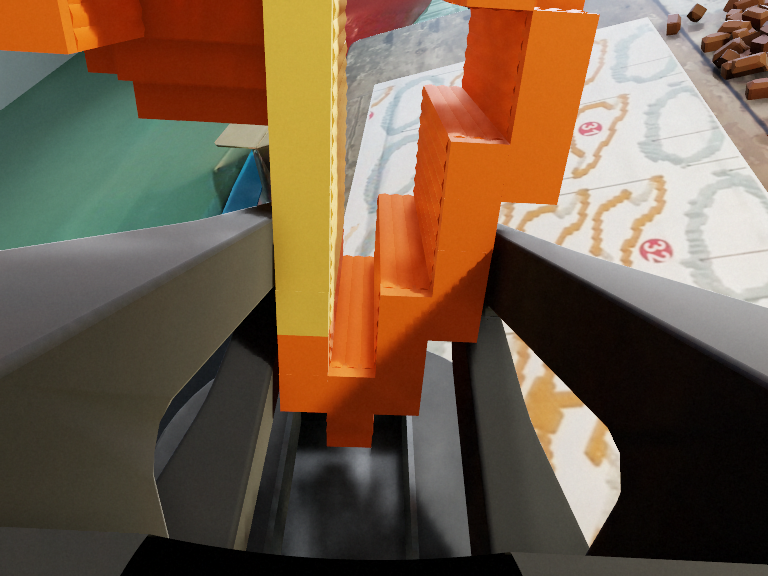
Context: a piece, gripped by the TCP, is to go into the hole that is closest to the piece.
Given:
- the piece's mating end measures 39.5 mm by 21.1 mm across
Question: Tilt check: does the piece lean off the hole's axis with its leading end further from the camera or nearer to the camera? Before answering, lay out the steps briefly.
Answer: If it were straight, the piece would be seen about 45° from end-on
It's seen about 52° from end-on
Its back end leans 52 - 45 = 7° further from the camera, so its leading end points nearer to the camera
Answer: Nearer
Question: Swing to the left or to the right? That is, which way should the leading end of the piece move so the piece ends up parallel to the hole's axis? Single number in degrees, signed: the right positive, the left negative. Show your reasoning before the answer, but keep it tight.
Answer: Leading end at (353, 369)
50 mm back along its center line: (364, 89)
If it were straight, that would be at (357, 100)
The difference has a component of 7.2 px to the right
At about 7.28 px/mm, that's 7.2 / 7.28 = 1.0 mm
Its back end leans asin(1.0 / 50) = 1° that way, so its leading end points to the left
Answer: 1
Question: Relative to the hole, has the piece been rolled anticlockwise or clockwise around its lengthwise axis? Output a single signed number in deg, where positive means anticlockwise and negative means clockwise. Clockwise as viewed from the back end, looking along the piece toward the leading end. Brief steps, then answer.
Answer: Across its leading end, its midline runs from (333, 369) to (373, 370)
Matched to the hole, that would run from (333, 368) to (373, 370)
So it's rolled about 0°
Answer: 0
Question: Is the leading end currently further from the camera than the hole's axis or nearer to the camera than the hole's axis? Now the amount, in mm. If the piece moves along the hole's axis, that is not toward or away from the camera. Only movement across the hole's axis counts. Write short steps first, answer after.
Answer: Leading end at (353, 369), hole at (346, 465)
Gap along the axis ≈ 15.9 mm
Pushed straight in, it lands at (352, 425)
Its miss has a component of 40.0 px further from the camera
Scale that way ≈ 4.19 px/mm
Offset = 40.0 / 4.19 = 9.5 mm
Answer: Further, 9.5 mm
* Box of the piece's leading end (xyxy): [325, 313, 373, 449]
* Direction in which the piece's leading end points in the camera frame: [-0.06, 0.87, 0.49]
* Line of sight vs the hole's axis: 35°
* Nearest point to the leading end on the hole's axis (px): (347, 409)
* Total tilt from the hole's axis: 7°
